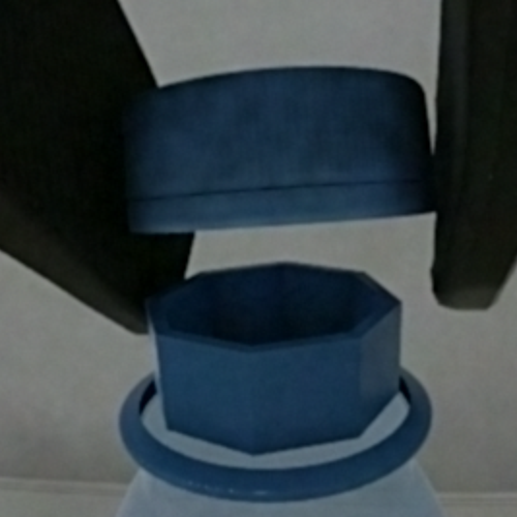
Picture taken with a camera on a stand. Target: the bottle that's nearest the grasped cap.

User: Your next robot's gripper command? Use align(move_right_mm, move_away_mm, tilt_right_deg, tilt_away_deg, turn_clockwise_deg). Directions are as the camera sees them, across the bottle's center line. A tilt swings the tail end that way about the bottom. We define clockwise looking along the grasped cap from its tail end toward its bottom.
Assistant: align(-1.9, -5.9, 1, -11, 0)

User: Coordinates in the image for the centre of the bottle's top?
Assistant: [269, 298]

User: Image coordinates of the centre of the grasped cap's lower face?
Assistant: [283, 218]

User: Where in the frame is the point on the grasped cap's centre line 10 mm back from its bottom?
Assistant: [275, 121]

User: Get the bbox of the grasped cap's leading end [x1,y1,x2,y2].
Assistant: [130, 209, 437, 233]

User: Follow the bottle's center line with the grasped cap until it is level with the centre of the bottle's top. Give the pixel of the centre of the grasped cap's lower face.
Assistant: [286, 278]
